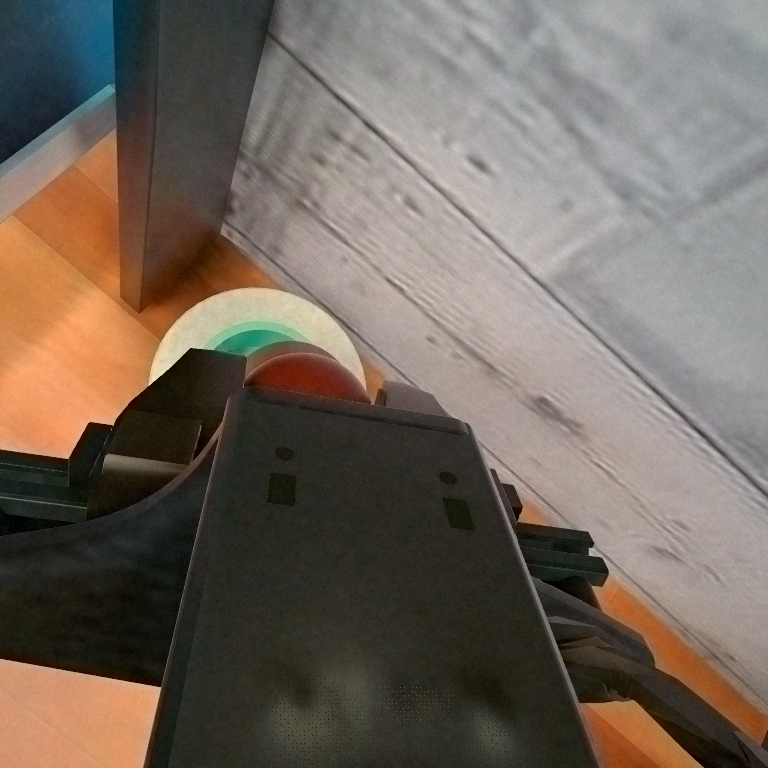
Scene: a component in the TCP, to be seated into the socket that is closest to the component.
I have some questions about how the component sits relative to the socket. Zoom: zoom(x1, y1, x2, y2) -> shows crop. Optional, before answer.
zoom(80, 240, 430, 590)
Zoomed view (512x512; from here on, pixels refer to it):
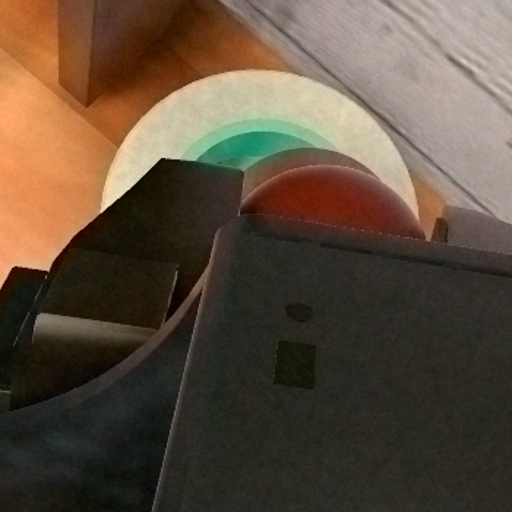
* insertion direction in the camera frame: [-0.32, 0.19, 0.93]
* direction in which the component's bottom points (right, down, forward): [-0.18, -0.04, 0.98]
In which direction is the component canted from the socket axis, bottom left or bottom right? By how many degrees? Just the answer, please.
right, 8°
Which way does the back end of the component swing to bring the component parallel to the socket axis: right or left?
right
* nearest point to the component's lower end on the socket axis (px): (285, 199)
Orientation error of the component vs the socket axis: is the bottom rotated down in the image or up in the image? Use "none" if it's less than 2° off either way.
up
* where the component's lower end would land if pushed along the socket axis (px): (289, 260)
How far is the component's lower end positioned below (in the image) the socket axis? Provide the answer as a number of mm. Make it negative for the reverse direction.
9
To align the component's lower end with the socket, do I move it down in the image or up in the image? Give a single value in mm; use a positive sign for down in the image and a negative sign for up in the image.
-9
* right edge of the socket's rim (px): (358, 225)
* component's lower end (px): (308, 244)
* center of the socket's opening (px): (268, 220)
